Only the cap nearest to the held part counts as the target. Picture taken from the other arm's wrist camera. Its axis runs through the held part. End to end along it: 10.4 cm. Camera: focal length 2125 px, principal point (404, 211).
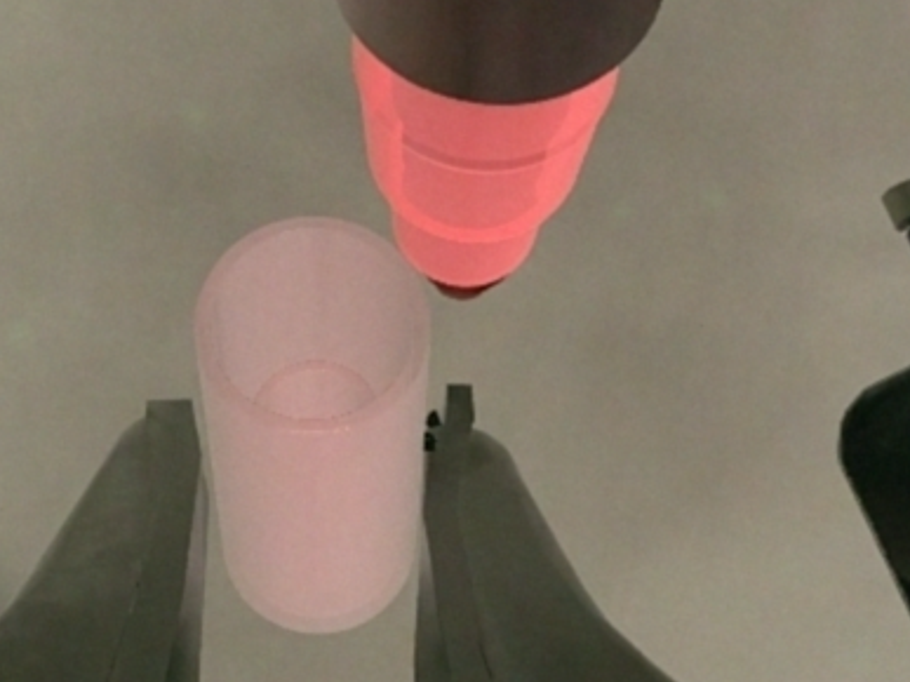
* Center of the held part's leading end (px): (464, 280)
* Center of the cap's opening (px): (312, 322)
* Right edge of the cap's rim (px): (415, 326)
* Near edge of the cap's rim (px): (307, 419)
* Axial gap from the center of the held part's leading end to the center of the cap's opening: 18.5 mm
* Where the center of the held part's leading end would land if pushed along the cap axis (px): (445, 422)
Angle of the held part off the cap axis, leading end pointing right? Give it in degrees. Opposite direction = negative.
0
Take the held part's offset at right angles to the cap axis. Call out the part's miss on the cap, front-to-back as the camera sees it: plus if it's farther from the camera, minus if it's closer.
-5.3 mm
